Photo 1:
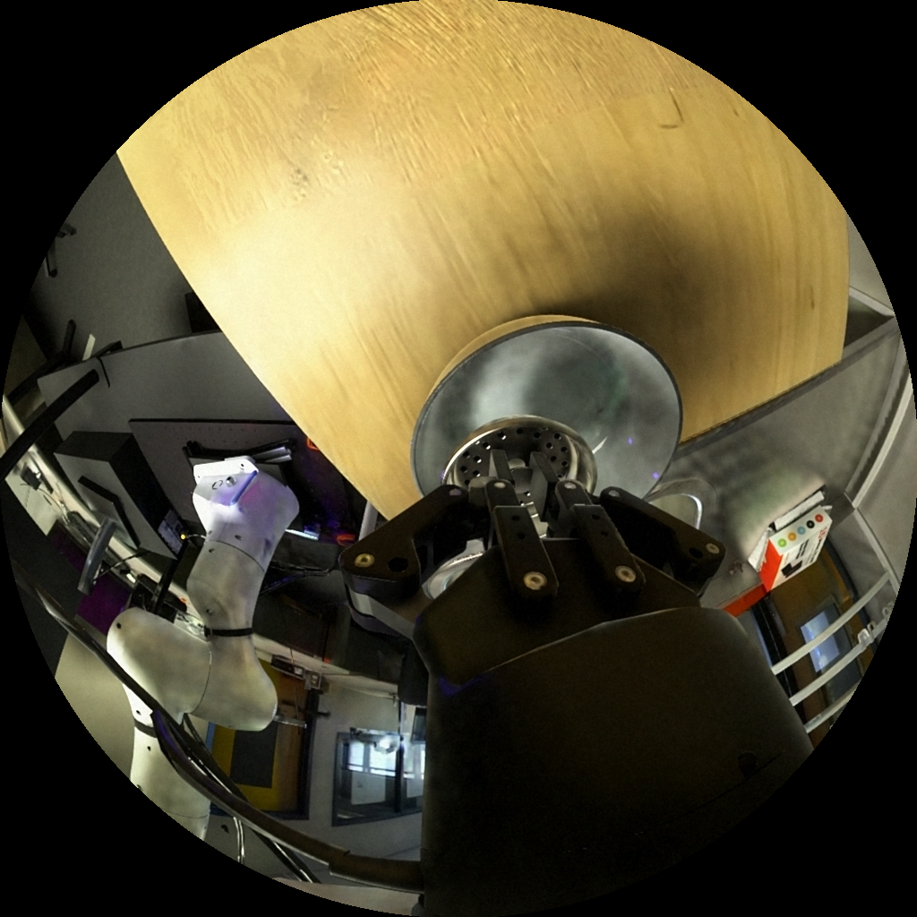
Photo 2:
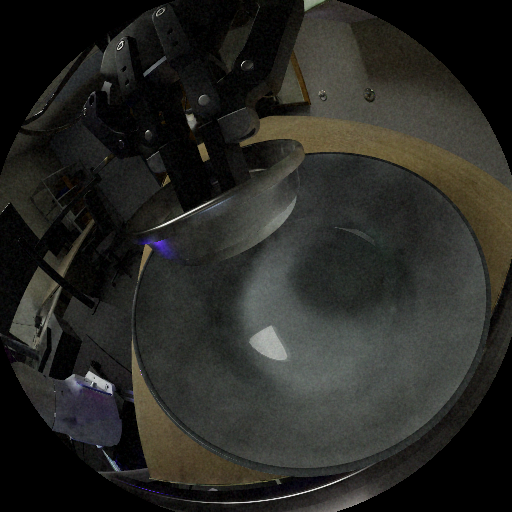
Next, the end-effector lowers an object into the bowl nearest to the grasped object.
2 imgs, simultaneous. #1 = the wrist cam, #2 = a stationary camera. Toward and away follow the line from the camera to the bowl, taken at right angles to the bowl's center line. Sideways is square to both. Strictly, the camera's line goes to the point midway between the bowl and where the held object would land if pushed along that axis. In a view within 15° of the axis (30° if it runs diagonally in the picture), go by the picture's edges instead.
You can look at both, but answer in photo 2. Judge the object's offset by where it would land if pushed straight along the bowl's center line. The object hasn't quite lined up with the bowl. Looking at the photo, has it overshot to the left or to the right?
It has overshot to the left.

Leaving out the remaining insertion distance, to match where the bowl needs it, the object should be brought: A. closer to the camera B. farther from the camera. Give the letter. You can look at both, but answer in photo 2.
A

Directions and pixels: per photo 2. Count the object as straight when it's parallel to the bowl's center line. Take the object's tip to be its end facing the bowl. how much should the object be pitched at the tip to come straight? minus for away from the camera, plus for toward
-5°

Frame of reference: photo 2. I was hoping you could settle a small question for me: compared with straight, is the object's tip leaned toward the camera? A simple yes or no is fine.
Yes

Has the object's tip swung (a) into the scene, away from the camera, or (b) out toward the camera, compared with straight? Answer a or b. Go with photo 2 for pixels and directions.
b
